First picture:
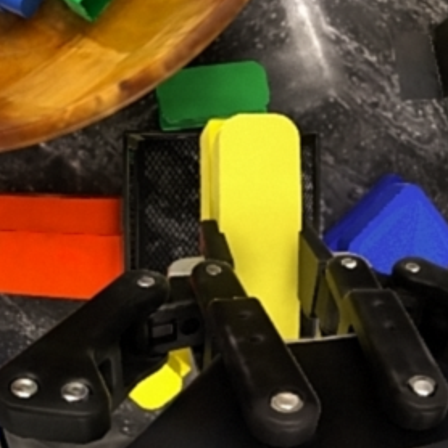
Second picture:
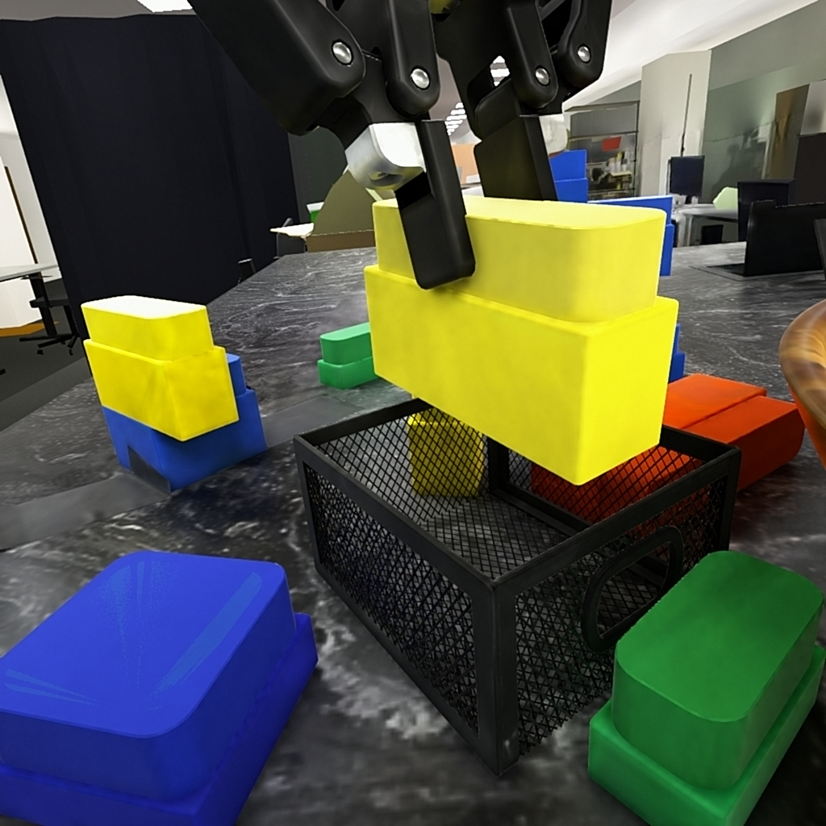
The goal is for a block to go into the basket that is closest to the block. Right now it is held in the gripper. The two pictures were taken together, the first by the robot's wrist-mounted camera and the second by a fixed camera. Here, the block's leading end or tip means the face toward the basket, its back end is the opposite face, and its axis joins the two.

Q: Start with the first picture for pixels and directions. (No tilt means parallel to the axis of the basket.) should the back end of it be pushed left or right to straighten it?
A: left
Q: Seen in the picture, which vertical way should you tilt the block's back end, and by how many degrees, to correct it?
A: Down, 4°
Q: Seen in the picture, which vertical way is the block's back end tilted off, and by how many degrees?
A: Up, 4°
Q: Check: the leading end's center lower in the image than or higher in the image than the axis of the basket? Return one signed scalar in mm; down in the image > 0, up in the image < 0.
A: -5
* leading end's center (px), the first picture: [235, 236]
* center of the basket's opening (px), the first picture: [223, 240]
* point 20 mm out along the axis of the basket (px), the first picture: [227, 247]
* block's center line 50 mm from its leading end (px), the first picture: [257, 246]
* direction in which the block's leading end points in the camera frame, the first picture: [-0.02, 0.12, 0.99]
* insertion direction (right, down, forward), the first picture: [0.02, 0.05, 1.00]
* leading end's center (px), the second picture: [494, 402]
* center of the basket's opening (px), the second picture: [494, 442]
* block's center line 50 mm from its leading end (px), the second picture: [492, 236]
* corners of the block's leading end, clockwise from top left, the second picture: [373, 372], [443, 351], [661, 443], [578, 487]
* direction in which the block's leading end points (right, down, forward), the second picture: [0.07, 0.89, 0.45]
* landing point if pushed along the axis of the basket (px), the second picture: [495, 450]
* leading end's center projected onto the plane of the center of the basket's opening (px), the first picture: [231, 231]
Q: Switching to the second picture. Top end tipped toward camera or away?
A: toward
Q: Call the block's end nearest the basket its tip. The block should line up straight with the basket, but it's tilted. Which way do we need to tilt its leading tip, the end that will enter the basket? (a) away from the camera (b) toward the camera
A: b
